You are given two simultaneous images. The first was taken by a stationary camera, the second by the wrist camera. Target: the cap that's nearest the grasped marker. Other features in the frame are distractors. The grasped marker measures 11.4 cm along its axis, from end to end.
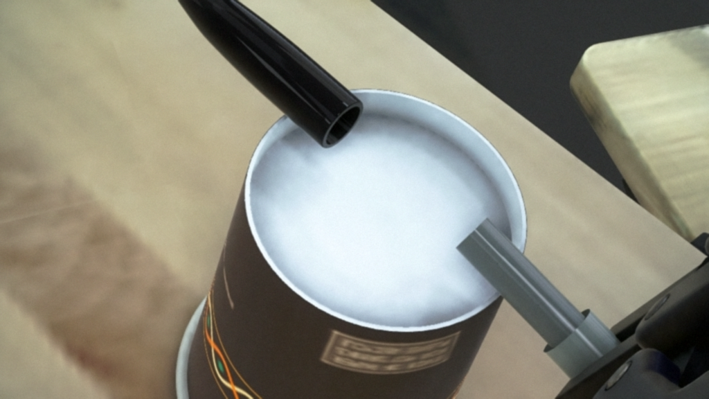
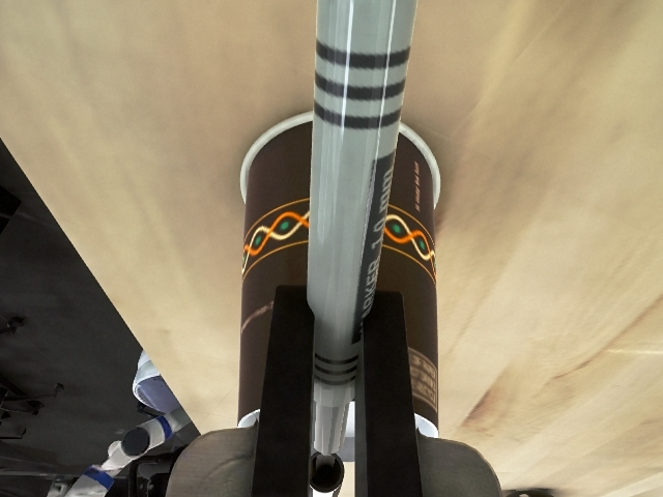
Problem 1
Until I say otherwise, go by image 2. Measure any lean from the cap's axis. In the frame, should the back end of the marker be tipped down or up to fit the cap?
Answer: down
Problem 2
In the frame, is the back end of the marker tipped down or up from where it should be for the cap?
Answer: up
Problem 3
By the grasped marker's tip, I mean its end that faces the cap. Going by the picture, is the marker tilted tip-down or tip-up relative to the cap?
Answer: tip-down
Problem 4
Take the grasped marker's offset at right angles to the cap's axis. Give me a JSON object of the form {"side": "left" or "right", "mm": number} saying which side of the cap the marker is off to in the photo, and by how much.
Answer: {"side": "left", "mm": 1}
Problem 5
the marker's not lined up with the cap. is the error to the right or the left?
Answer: to the left
